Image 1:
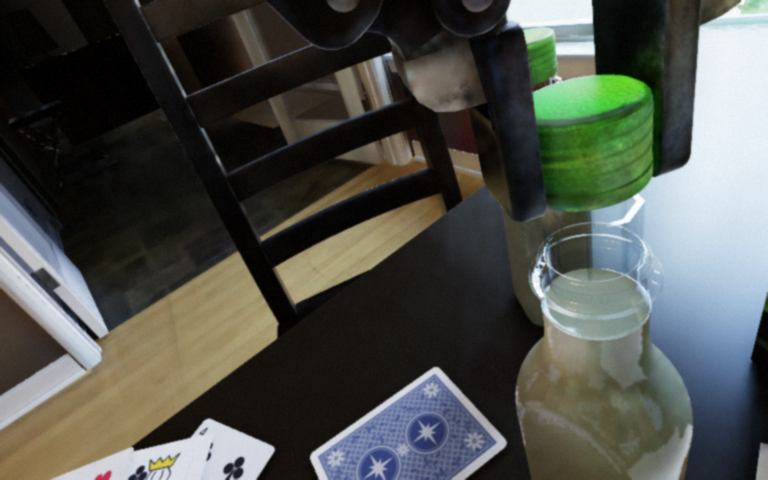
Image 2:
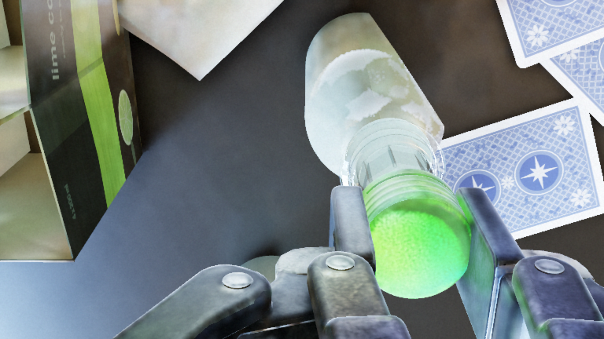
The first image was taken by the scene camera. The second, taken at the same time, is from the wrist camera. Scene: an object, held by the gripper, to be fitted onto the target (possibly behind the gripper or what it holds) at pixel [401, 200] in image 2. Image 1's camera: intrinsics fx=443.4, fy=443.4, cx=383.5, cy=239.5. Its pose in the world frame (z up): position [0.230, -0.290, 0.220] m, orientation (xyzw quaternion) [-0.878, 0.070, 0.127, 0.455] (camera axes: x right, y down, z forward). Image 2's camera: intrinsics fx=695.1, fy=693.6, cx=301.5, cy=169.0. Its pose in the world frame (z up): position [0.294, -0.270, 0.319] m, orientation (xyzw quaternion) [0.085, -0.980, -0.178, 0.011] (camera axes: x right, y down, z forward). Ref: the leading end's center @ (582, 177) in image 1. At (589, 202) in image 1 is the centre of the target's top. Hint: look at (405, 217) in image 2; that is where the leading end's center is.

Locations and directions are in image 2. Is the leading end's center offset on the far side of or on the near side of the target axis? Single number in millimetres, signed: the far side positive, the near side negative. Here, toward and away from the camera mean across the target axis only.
+2
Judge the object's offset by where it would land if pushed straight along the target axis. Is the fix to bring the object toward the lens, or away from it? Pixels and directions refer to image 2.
Toward the lens, 2 mm.
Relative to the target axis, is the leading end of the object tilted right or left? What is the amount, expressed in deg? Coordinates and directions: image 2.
1° left
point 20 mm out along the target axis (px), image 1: (586, 116)
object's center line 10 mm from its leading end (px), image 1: (579, 135)
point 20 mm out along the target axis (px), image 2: (413, 235)
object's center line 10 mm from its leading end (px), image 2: (412, 235)
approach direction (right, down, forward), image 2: [0.01, -0.35, 0.94]
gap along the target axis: 6 mm
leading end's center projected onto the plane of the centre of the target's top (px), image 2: (402, 208)
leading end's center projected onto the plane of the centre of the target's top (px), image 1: (583, 199)
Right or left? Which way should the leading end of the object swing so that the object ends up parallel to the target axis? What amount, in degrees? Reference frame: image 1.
1° left
